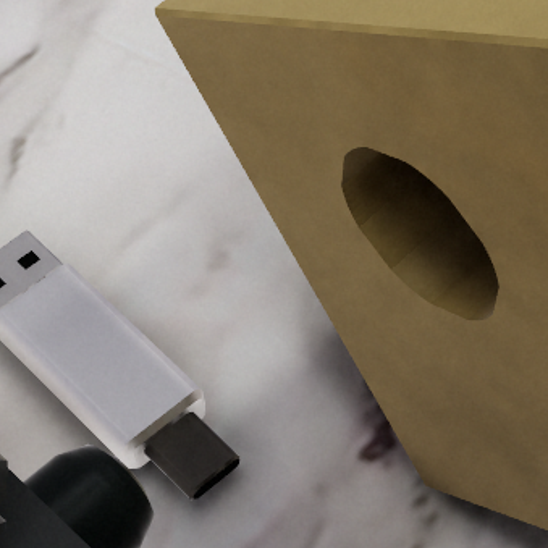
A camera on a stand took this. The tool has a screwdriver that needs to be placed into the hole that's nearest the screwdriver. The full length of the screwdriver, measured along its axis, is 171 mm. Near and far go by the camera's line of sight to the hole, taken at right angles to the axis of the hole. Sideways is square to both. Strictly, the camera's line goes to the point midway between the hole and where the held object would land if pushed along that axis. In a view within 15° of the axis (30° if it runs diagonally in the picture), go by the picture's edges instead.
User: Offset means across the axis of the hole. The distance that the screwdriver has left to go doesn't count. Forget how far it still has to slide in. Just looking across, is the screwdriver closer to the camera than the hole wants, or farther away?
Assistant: closer
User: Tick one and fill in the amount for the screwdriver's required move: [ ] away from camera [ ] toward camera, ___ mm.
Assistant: Away from camera, 3.1 mm
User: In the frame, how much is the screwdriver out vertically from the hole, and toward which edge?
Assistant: 1.3 mm, toward the top edge
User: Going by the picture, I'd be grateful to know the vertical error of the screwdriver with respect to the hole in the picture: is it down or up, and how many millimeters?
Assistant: Up, 1.3 mm
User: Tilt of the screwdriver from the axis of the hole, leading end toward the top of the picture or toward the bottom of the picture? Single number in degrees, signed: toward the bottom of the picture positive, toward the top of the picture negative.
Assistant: -1
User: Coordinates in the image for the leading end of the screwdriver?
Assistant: (127, 475)
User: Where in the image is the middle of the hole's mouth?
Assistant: (418, 235)
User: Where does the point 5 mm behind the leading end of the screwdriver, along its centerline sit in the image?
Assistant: (88, 510)
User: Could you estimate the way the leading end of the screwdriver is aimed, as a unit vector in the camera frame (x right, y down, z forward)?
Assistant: [0.69, -0.62, 0.39]
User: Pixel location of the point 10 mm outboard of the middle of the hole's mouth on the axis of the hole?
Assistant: (352, 293)
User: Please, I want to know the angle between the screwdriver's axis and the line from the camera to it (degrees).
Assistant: 76 deg
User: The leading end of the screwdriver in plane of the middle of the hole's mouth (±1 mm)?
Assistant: no
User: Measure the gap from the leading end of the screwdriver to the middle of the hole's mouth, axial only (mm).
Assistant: 41.2 mm
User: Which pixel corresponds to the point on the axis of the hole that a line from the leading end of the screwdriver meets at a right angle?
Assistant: (129, 491)
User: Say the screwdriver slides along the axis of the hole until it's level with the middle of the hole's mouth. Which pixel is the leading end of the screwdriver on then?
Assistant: (419, 217)
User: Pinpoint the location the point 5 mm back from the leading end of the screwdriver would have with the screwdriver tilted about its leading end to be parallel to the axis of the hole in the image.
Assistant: (88, 510)
